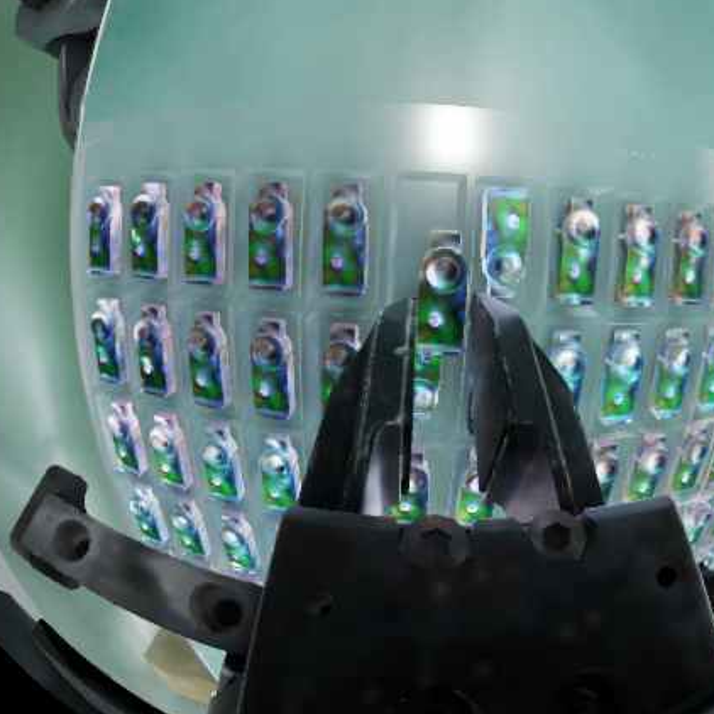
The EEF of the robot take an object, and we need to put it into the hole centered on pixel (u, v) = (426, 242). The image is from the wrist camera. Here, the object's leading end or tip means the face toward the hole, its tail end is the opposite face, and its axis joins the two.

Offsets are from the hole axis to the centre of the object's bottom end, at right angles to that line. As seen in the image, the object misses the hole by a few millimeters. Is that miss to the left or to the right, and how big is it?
To the right, 4.0 mm
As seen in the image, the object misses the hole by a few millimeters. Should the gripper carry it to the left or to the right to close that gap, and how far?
To the left, 4.0 mm
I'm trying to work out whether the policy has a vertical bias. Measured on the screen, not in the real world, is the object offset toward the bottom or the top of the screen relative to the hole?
Bottom
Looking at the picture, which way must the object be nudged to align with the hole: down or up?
Up
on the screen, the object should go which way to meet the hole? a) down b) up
b
